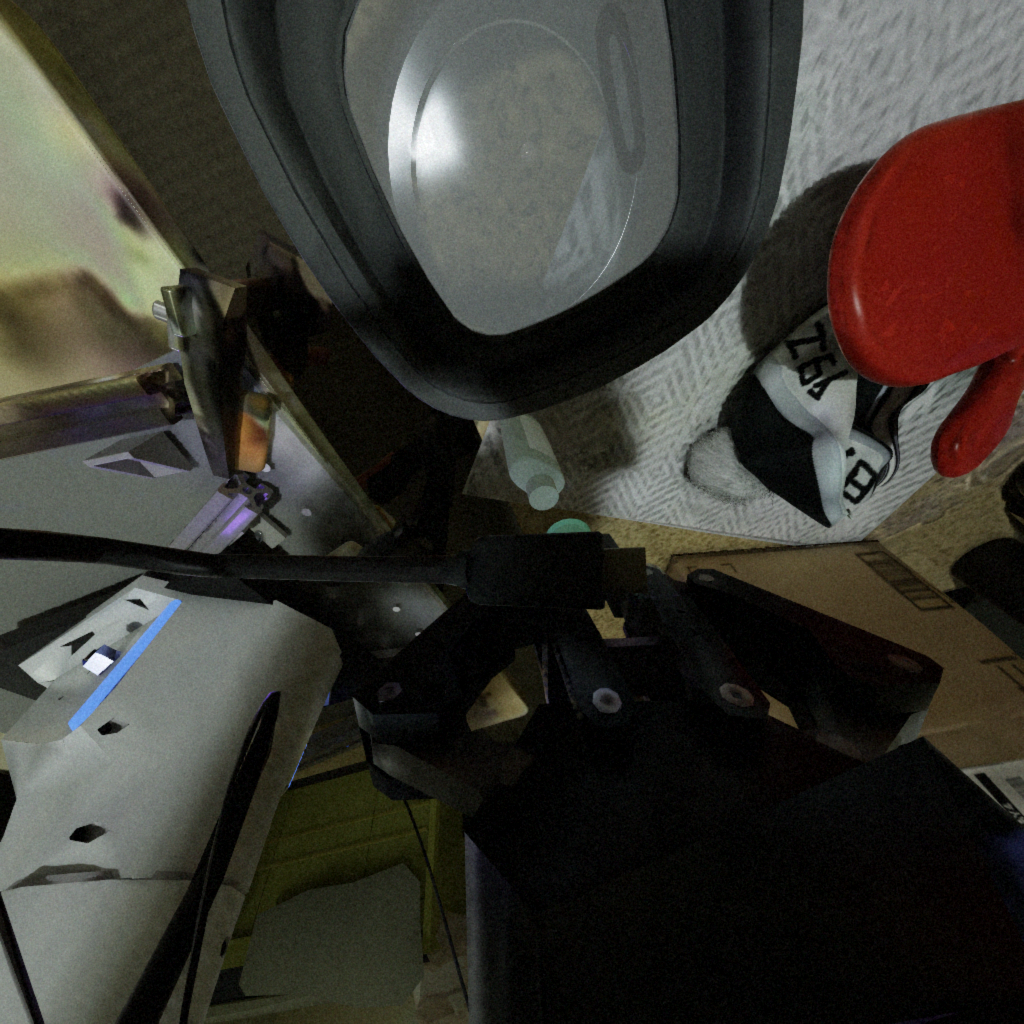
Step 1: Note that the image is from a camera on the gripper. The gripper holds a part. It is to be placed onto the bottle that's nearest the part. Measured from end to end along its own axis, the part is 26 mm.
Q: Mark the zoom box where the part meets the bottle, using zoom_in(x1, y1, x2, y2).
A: zoom_in(510, 460, 620, 570)
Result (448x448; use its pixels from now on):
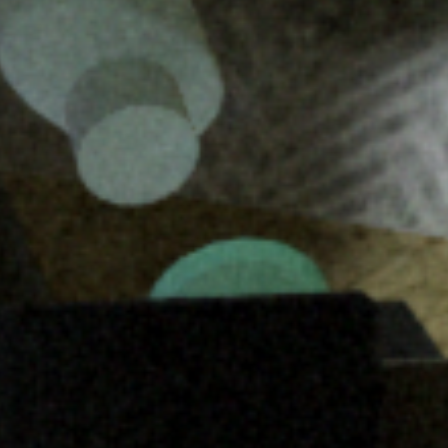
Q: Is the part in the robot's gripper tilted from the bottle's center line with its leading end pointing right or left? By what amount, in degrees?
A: 3° right
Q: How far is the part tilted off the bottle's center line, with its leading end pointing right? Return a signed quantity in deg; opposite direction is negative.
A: +3
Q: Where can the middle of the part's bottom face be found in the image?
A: (236, 308)
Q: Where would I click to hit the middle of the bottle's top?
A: (138, 156)
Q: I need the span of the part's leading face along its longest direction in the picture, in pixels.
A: 186
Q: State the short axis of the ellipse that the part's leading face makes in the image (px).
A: 134
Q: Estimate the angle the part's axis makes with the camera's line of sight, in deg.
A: 43
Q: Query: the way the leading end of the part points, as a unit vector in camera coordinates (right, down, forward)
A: [-0.05, -0.62, 0.79]
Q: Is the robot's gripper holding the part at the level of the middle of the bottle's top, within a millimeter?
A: No
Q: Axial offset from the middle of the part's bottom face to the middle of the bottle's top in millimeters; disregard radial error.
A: 37.5 mm
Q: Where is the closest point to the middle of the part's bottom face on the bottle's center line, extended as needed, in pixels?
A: (192, 333)
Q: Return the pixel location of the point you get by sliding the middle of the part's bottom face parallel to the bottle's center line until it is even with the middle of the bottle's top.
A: (174, 134)
